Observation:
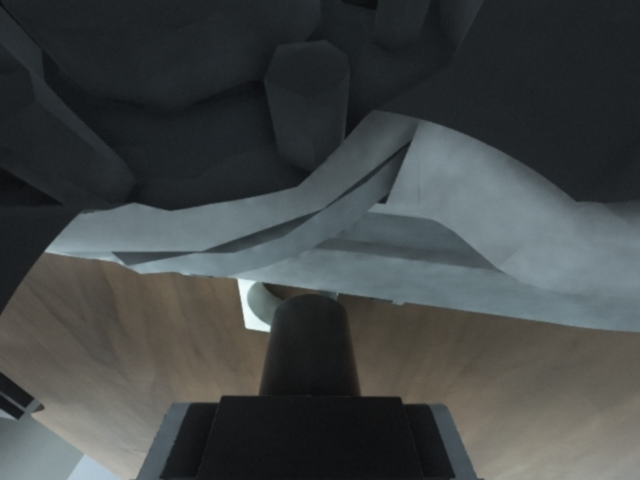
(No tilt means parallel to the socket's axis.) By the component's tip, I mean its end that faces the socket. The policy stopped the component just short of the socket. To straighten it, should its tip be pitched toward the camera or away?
Its tip should be pitched toward the camera.

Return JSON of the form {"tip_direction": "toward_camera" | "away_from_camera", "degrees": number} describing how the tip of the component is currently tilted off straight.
{"tip_direction": "away_from_camera", "degrees": 8.6}

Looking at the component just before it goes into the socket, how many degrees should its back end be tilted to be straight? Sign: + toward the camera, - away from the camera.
-8.6°

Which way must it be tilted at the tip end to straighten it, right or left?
right

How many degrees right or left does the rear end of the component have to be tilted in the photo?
7.3° left.

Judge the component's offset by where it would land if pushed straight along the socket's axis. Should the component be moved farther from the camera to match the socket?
Yes

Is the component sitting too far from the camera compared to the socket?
No

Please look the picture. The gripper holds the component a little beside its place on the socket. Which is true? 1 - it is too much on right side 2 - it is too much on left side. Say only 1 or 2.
1
